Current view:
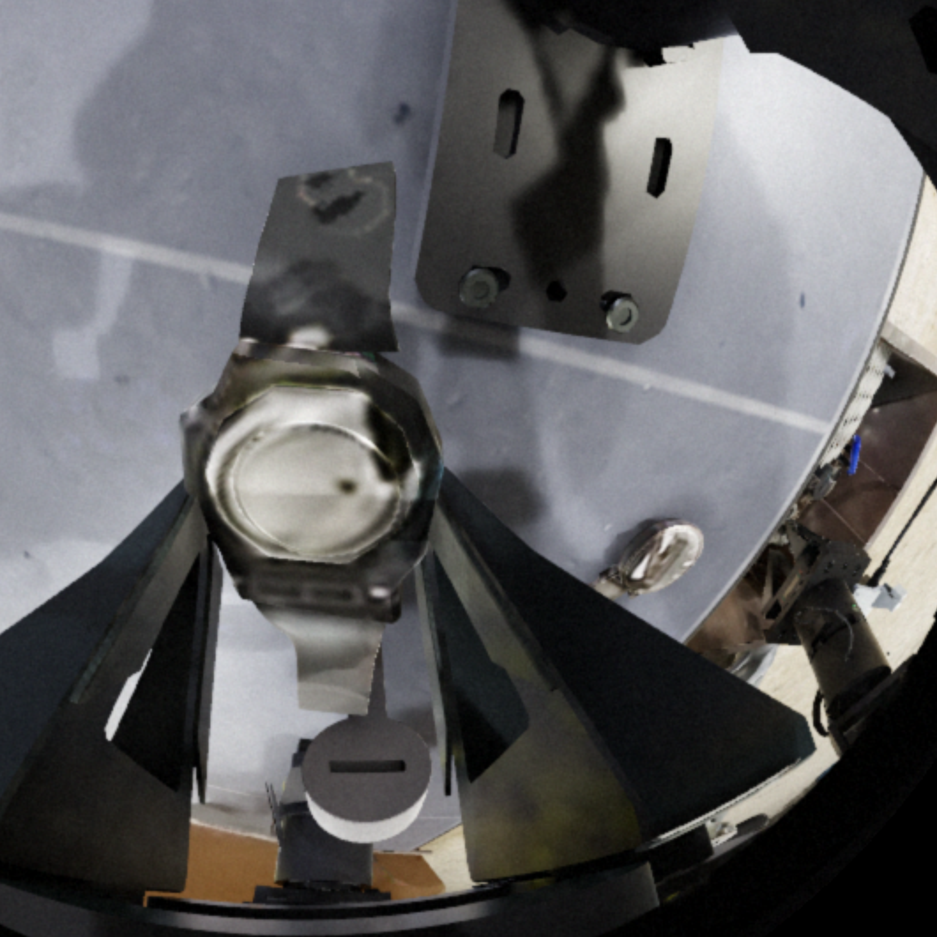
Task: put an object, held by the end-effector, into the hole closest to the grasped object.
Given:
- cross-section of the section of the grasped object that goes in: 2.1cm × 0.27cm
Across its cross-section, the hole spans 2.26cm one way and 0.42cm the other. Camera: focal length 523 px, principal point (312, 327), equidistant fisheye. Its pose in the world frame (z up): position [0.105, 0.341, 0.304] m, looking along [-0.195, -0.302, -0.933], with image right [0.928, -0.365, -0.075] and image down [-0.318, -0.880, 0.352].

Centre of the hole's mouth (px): (367, 766)
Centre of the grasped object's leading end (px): (332, 710)
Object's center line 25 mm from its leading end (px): (330, 671)
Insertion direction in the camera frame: [0.06, 0.94, 0.35]
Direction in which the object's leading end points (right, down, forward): [0.05, 0.93, 0.35]
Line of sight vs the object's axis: 27 degrees
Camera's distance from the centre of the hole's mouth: 17.1 cm
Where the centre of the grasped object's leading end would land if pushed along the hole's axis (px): (333, 720)
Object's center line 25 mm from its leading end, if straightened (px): (329, 670)
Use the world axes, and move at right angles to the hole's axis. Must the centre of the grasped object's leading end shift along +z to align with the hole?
Yes
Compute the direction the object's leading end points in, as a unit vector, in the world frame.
[-0.32, -0.95, -0.01]
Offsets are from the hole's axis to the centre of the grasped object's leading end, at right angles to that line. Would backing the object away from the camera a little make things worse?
Yes
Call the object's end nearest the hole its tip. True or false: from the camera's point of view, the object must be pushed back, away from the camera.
False
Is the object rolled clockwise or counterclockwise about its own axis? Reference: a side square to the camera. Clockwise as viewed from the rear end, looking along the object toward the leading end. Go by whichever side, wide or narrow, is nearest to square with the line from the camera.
Clockwise
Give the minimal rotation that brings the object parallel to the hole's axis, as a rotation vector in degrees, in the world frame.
[0, 0, 0]
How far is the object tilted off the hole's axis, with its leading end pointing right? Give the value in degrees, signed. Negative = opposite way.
0
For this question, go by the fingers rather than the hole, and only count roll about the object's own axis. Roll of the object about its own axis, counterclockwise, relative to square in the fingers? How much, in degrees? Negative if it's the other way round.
-9
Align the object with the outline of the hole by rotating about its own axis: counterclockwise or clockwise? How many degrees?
Counterclockwise, 4 degrees
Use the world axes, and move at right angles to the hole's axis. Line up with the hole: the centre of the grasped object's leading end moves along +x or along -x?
+x
